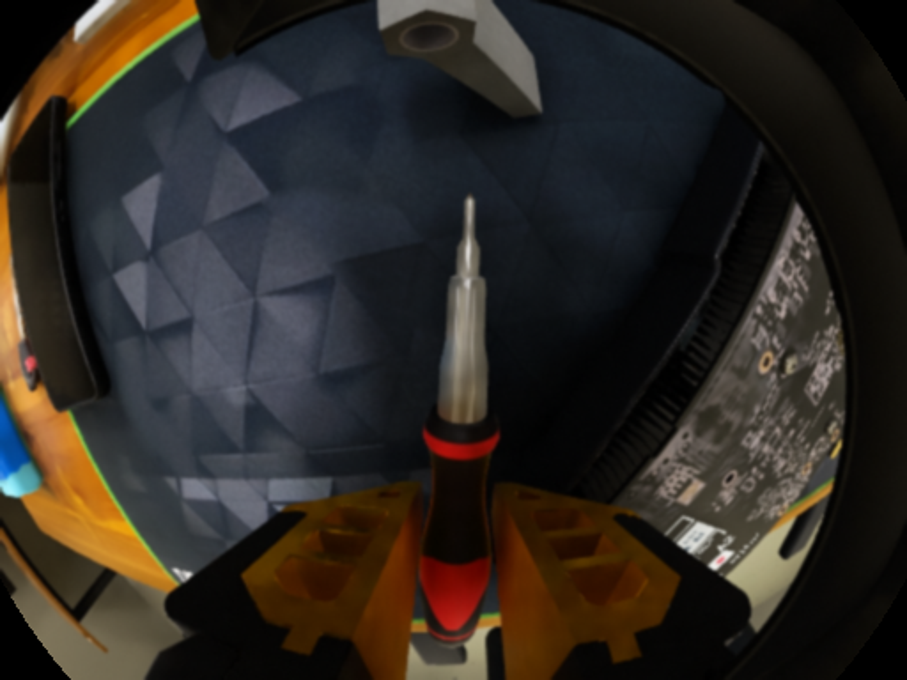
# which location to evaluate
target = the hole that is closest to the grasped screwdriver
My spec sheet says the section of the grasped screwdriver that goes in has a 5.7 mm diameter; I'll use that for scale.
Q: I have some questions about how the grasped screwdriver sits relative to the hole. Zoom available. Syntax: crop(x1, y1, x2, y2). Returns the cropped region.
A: crop(150, 0, 670, 520)
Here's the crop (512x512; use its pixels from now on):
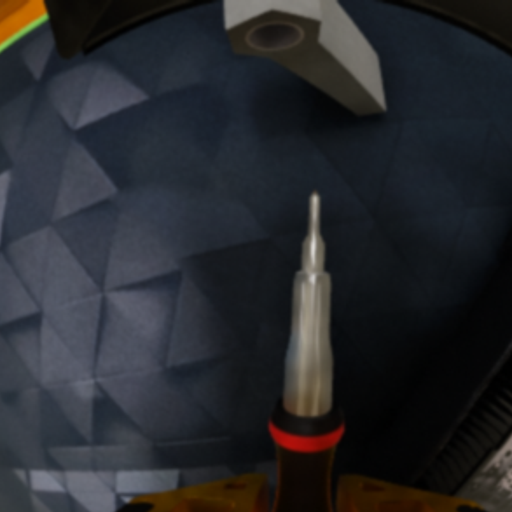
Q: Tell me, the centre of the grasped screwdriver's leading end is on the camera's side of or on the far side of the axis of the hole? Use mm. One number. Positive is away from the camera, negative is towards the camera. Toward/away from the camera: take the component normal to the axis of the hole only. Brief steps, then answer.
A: Leading end at (315, 190), hole at (274, 36)
Gap along the axis ≈ 25.9 mm
Pushed straight in, it lands at (302, 64)
Its miss has a component of 29.5 px away from the camera
Scale that way ≈ 2.61 px/mm
Offset = 29.5 / 2.61 = 11.3 mm
Answer: 11.3
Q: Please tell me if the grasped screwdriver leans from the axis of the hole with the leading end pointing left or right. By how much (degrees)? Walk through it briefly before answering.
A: Leading end at (315, 190)
50 mm back along its center line: (305, 438)
If it were straight, that would be at (333, 435)
The difference has a component of 28.1 px left
At about 4.66 px/mm, that's 28.1 / 4.66 = 6.0 mm
Its rear end leans asin(6.0 / 50) = 7° that way, so its leading end points right
Answer: right, 7°
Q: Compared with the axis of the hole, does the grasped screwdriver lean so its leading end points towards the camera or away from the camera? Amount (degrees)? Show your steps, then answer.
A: If it were straight, the grasped screwdriver would be seen about 83° from end-on
It's seen about 82° from end-on
Its rear end leans 83 - 82 = 1° towards the camera, so its leading end points away from the camera
Answer: away, 1°
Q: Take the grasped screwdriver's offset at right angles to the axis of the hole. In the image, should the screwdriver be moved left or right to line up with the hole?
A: Left
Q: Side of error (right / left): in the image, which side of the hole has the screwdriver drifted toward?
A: Right
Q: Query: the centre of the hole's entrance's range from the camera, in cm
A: 6.2 cm
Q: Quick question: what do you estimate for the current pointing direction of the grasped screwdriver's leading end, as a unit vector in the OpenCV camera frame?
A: [0.03, -0.96, -0.27]
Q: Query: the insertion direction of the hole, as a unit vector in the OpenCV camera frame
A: [-0.09, -0.95, -0.28]
